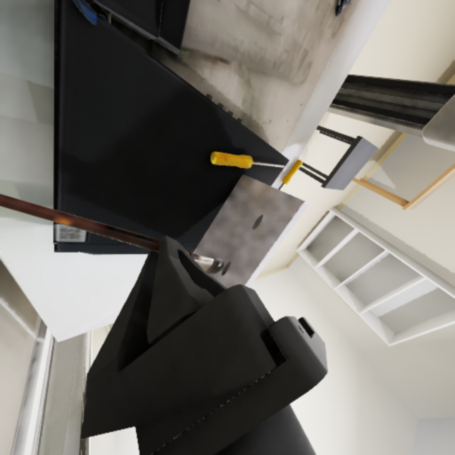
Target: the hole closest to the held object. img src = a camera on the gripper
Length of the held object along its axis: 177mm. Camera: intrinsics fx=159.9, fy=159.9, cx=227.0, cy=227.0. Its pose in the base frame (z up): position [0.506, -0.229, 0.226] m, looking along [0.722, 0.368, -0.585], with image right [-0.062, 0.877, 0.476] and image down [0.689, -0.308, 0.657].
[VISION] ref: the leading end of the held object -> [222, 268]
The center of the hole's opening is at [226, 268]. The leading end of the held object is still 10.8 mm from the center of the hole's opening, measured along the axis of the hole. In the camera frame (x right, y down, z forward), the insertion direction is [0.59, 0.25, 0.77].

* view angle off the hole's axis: 36.9°
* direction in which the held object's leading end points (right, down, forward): [0.43, 0.37, 0.82]
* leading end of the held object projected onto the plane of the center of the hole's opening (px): [227, 269]
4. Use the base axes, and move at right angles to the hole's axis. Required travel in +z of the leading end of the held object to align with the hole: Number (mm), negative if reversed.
-2
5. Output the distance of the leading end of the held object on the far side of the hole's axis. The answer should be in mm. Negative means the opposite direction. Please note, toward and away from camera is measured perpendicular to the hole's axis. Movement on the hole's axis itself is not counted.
-2
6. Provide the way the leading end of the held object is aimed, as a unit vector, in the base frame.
[0.82, 0.57, -0.04]
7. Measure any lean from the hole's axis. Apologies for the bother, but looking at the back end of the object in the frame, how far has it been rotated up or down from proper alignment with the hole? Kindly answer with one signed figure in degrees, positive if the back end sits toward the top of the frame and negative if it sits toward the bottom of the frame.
+6.3°
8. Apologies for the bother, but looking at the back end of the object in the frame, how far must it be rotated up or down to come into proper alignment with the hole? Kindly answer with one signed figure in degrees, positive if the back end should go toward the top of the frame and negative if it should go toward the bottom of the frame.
-6.3°
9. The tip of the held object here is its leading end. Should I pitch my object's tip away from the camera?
No.
